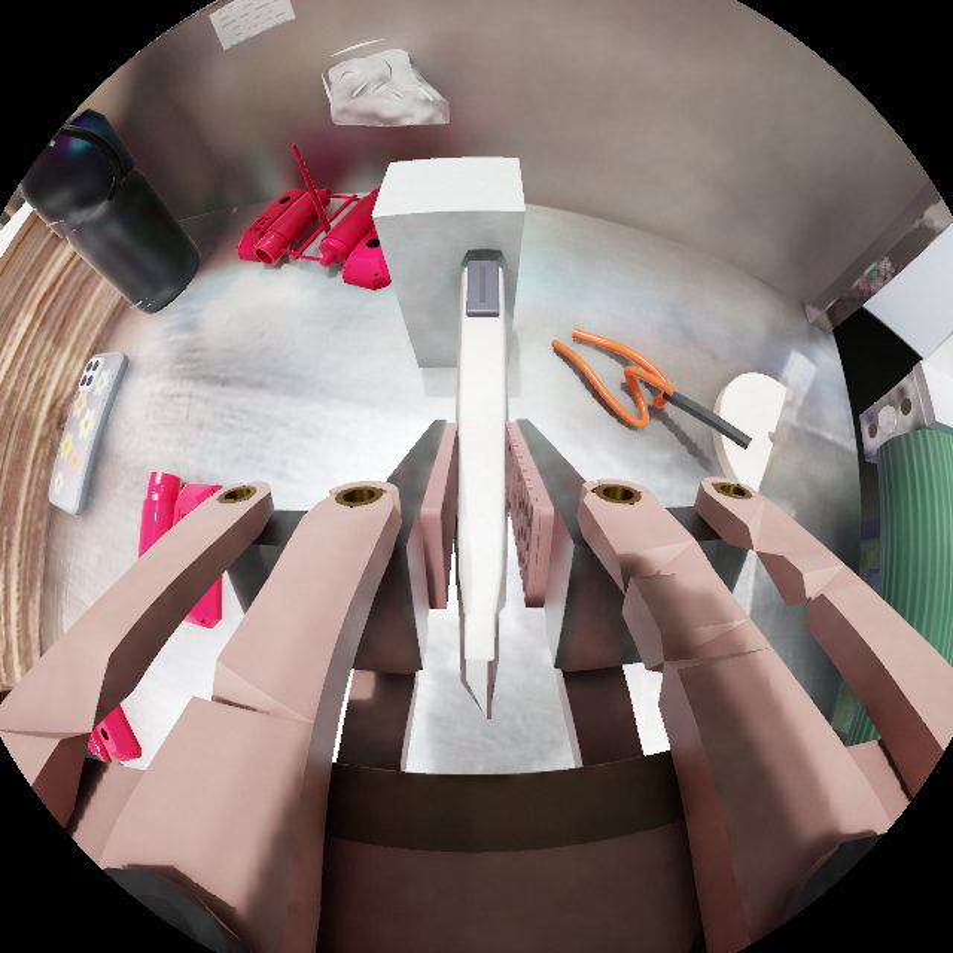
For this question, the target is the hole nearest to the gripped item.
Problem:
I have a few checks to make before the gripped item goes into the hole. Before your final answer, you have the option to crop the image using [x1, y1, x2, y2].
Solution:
[410, 220, 590, 400]
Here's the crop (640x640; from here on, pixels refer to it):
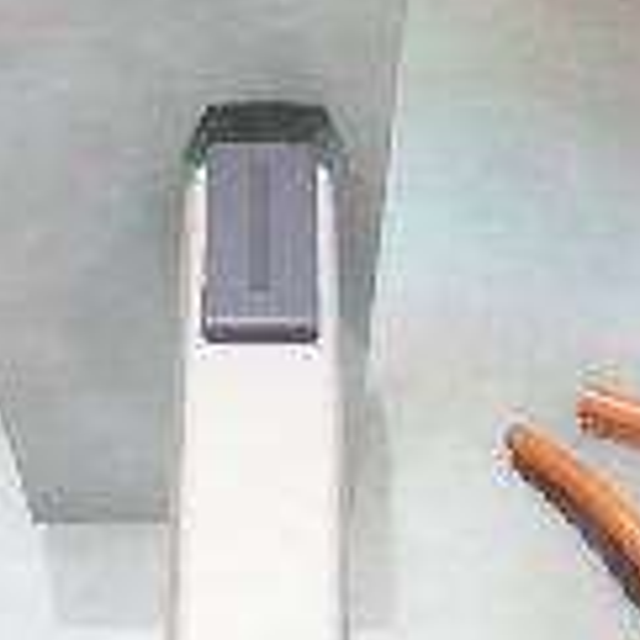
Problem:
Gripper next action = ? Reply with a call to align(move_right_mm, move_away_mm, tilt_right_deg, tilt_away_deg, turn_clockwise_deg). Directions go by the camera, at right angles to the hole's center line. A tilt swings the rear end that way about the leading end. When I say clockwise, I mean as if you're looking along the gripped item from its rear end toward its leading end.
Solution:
align(0.6, -0.3, 0, 1, 0)
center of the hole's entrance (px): (264, 138)
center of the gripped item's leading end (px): (259, 167)
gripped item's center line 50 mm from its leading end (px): (256, 536)
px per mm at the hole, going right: 8.8
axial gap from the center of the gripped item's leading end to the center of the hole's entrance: 5 mm
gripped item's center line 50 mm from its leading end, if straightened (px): (255, 542)
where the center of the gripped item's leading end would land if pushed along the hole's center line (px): (259, 139)
